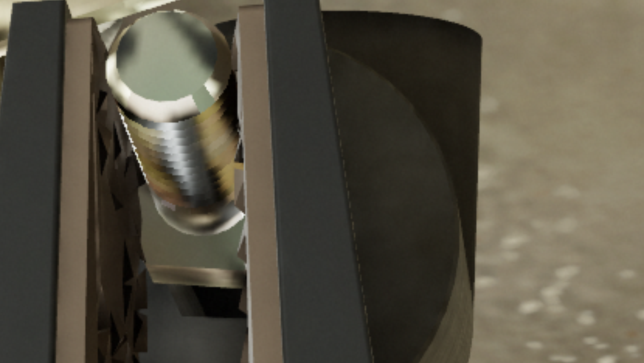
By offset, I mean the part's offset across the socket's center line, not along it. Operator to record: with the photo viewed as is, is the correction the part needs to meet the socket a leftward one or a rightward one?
Rightward
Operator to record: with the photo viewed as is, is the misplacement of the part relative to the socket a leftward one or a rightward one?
Leftward
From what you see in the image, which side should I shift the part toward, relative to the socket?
The right
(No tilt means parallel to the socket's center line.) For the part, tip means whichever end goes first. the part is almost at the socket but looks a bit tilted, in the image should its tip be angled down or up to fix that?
its tip should be angled up.
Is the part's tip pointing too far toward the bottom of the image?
Yes
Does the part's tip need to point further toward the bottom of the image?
No
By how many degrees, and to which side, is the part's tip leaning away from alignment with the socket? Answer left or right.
6.8 degrees, left
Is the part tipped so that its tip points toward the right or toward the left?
Its tip points toward the left.
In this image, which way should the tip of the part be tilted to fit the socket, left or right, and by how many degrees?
Right, 6.8 degrees
